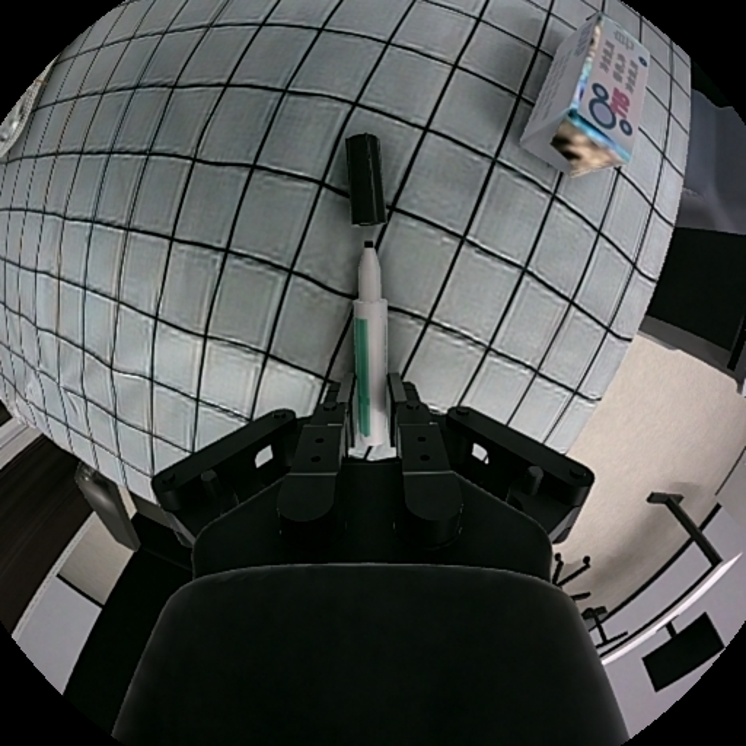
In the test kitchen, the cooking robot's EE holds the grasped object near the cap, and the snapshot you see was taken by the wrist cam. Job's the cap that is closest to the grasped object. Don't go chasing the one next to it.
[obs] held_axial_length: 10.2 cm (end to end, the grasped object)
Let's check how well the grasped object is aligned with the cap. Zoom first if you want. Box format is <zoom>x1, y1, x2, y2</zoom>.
<zoom>270, 170, 420, 320</zoom>
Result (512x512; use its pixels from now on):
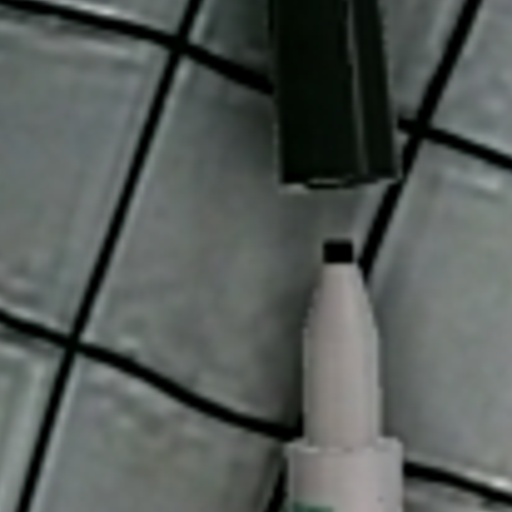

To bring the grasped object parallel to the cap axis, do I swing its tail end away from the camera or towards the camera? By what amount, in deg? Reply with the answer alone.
away, 1.1 deg

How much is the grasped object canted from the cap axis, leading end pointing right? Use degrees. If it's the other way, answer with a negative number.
3.2

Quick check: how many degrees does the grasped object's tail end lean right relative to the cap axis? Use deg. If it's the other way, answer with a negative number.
-3.2
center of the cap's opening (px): (340, 184)
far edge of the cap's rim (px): (340, 187)
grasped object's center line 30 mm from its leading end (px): (343, 463)
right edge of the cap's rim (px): (379, 182)
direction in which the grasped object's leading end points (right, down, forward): [-0.02, -0.93, -0.37]
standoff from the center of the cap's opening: 7.6 mm
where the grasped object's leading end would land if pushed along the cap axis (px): (334, 185)
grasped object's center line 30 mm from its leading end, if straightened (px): (355, 461)
